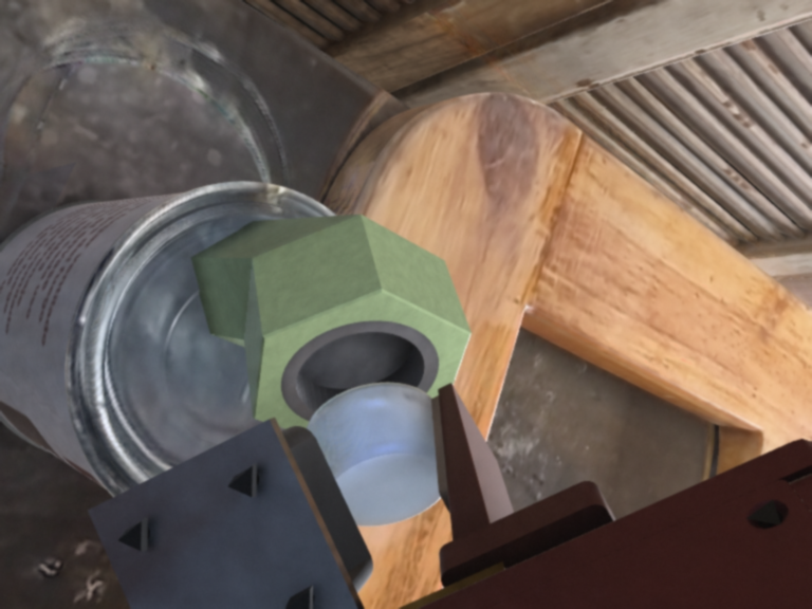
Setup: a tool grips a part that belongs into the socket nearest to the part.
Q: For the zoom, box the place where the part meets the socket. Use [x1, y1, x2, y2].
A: [160, 240, 470, 550]
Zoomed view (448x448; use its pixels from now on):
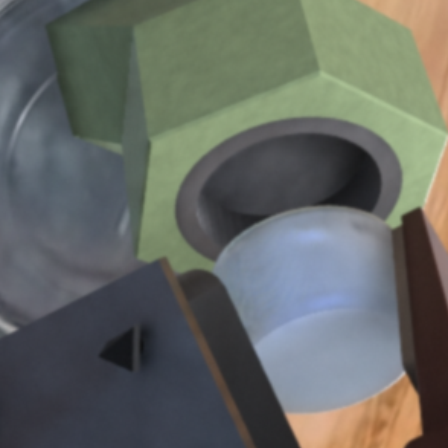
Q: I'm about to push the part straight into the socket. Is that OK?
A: Not yet. Shift the part 5 mm away from the viewer. Then slide it straight in.
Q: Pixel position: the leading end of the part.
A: [307, 271]
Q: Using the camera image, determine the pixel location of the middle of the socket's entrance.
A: [290, 198]
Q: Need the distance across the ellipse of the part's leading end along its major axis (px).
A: 196 px
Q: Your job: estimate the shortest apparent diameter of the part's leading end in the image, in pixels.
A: 120 px
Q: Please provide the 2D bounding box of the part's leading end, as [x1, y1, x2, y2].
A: [209, 205, 401, 330]
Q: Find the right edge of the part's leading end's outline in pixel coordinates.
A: [402, 248]
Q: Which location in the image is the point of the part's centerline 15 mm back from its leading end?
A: [325, 349]
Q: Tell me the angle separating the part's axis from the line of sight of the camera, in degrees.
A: 52.8°
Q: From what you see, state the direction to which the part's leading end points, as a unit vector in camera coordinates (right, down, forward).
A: [-0.21, -0.68, 0.70]
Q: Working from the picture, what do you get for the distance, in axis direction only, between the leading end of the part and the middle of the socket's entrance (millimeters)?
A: 20 mm
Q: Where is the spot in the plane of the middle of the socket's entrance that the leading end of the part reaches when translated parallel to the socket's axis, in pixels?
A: [285, 178]
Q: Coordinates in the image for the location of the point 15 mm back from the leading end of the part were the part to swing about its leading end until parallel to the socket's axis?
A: [325, 349]
